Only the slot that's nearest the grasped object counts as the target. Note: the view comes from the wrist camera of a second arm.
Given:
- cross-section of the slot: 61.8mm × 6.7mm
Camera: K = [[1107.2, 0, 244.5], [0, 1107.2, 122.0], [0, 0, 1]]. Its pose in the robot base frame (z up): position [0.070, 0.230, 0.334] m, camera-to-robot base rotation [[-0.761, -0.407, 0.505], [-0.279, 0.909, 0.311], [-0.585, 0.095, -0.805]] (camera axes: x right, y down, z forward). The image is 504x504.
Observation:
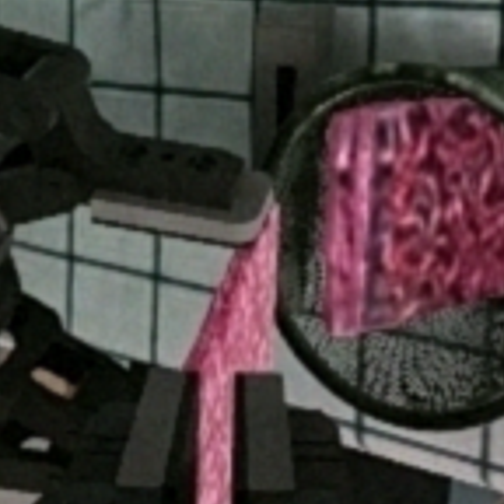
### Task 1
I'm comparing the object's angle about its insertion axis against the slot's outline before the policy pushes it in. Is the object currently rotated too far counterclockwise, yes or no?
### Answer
No.
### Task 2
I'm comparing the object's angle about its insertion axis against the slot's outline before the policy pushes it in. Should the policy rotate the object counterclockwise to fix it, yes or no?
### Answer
Yes.
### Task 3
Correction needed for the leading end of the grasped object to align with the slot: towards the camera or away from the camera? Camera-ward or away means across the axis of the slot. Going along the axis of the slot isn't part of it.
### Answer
Towards
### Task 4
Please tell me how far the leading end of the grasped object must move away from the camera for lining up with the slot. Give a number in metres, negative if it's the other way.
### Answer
-0.0119
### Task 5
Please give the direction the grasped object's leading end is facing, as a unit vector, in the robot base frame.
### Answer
[0.43, -0.24, -0.87]
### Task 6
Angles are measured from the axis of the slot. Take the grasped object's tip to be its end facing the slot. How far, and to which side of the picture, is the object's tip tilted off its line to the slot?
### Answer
11° to the right
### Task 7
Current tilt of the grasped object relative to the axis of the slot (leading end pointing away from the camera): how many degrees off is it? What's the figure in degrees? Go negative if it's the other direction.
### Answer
-15
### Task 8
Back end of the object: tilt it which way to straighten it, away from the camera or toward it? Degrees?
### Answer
Toward the camera, 15°
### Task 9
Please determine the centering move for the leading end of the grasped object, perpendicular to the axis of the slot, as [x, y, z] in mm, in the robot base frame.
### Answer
[0.7, -12.1, -0.4]
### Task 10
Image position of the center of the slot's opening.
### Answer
[283, 162]
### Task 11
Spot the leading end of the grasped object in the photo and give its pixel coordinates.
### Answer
[266, 293]
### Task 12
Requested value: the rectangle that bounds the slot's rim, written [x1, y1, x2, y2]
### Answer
[270, 64, 297, 255]
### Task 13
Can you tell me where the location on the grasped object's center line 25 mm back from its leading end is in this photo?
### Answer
[240, 358]
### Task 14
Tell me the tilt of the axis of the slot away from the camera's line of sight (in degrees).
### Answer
17
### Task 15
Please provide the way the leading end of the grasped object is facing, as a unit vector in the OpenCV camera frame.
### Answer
[0.25, -0.47, 0.84]
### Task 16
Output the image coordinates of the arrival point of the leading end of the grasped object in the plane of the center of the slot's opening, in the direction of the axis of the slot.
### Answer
[273, 197]
